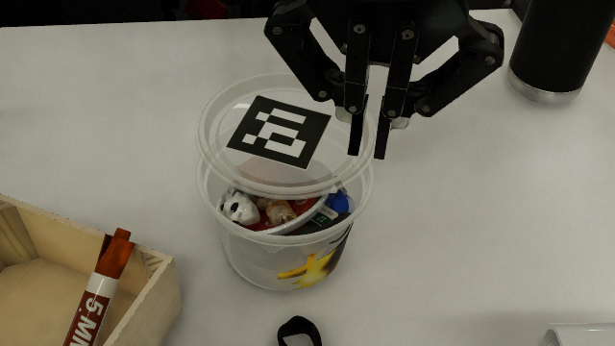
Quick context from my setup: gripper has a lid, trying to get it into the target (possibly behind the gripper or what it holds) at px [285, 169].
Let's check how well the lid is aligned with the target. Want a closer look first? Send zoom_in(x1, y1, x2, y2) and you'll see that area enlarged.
zoom_in(150, 16, 480, 346)
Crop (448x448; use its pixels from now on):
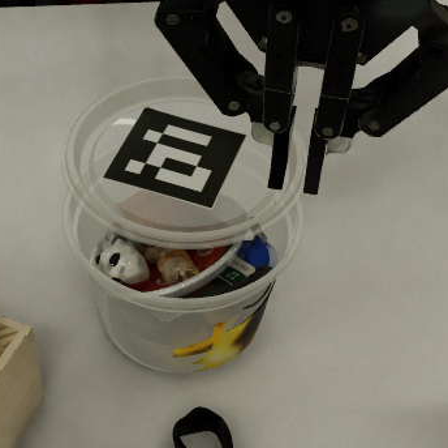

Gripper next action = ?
Move the lid 2.36 cm to the near side. Then guide it straight in.

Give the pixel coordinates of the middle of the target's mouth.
(184, 207)

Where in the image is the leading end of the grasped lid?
(185, 163)

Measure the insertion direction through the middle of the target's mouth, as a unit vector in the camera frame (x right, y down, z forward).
[-0.05, 0.70, 0.72]

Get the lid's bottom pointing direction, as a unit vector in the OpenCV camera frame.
[-0.06, 0.68, 0.73]

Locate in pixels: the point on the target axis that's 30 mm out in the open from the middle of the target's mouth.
(185, 161)

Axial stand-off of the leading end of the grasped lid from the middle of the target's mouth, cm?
0.71 cm

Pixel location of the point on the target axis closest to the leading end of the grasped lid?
(184, 197)

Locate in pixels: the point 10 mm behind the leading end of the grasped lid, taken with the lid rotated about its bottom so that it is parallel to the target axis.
(185, 148)

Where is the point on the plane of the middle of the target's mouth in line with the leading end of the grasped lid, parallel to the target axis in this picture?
(185, 174)
